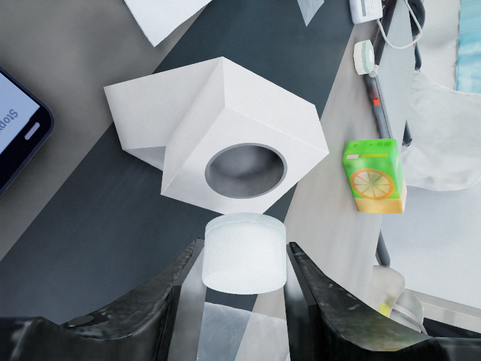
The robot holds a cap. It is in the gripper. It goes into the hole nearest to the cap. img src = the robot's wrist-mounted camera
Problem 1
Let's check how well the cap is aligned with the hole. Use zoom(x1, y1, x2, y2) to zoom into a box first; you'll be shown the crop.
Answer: zoom(90, 70, 350, 330)
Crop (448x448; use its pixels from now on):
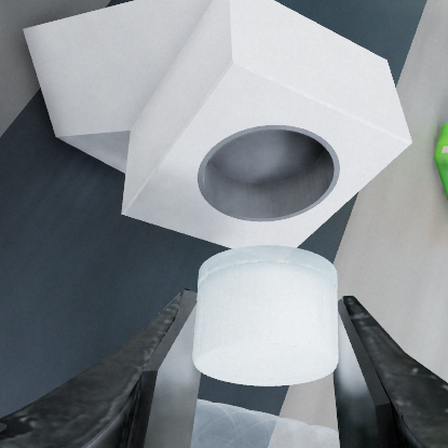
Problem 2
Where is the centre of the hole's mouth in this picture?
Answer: (268, 177)
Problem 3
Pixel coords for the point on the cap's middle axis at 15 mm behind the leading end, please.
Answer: (266, 340)
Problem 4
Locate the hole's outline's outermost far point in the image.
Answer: (271, 218)
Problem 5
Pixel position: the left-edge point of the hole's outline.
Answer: (202, 183)
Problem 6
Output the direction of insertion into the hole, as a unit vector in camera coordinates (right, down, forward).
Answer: [-0.06, -0.76, 0.65]
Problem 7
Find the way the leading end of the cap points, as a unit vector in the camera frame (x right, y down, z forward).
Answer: [0.03, -0.85, 0.53]
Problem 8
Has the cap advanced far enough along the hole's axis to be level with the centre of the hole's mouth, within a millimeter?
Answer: No
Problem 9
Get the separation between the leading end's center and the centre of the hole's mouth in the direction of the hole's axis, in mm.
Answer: 24.7
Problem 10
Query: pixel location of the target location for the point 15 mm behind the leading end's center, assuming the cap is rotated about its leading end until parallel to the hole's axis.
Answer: (272, 336)
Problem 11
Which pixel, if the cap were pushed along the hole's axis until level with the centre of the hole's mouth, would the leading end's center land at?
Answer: (261, 195)
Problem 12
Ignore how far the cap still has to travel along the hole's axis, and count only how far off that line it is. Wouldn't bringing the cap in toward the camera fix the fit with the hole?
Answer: Yes
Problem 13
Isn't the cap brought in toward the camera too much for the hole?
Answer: No
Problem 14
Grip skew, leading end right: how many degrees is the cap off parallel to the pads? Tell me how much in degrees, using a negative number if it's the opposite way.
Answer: 0
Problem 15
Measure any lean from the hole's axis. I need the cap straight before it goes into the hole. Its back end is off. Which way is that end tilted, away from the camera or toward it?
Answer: Away from the camera.
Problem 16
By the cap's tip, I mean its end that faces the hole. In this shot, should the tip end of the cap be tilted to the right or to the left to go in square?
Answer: It should be tilted to the left.
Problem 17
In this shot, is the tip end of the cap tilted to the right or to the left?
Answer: It's tilted to the right.
